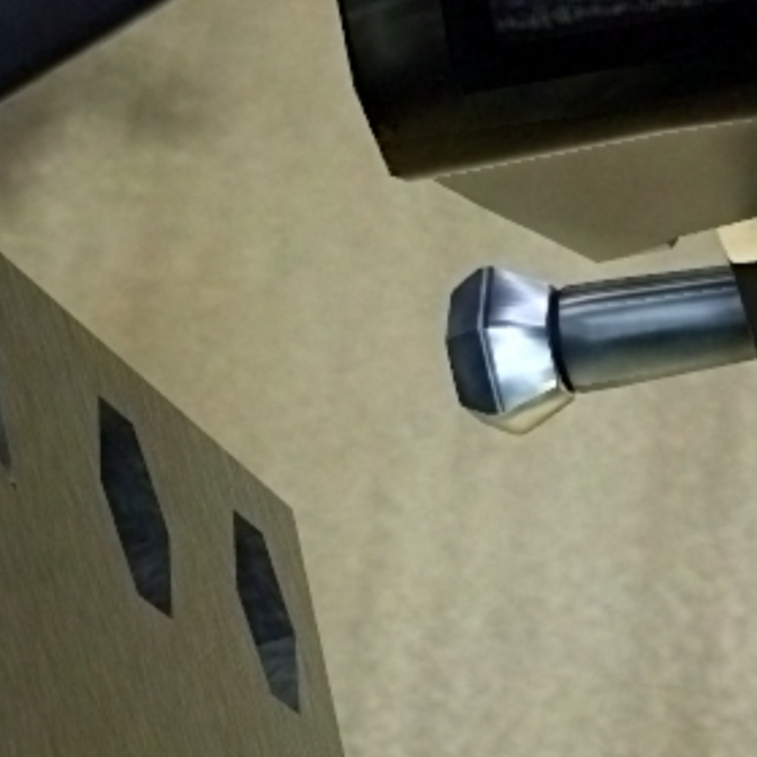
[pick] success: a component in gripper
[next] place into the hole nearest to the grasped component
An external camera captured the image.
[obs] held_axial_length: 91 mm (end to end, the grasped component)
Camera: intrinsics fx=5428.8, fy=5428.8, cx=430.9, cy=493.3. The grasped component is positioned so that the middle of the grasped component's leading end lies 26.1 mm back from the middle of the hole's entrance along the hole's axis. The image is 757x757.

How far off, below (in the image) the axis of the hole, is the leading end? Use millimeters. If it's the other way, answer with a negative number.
-4.0
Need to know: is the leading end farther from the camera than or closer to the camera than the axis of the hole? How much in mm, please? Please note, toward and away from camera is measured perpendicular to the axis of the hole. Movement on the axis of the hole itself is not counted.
closer, 3.7 mm
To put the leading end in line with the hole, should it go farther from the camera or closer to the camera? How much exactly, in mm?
farther, 3.7 mm
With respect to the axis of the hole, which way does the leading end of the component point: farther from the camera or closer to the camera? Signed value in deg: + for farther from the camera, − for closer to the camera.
5.5
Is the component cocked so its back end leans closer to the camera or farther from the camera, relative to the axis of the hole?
closer
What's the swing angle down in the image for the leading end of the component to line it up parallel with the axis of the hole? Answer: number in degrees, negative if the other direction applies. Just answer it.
6.2
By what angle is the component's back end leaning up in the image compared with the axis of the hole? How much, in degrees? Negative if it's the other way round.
-6.2
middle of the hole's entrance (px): [135, 507]
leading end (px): [461, 358]
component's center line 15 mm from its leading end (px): [669, 324]
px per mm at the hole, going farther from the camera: 3.2
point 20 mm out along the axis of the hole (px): [402, 433]
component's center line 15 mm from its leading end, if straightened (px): [667, 300]
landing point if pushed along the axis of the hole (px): [108, 456]
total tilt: 8.3°
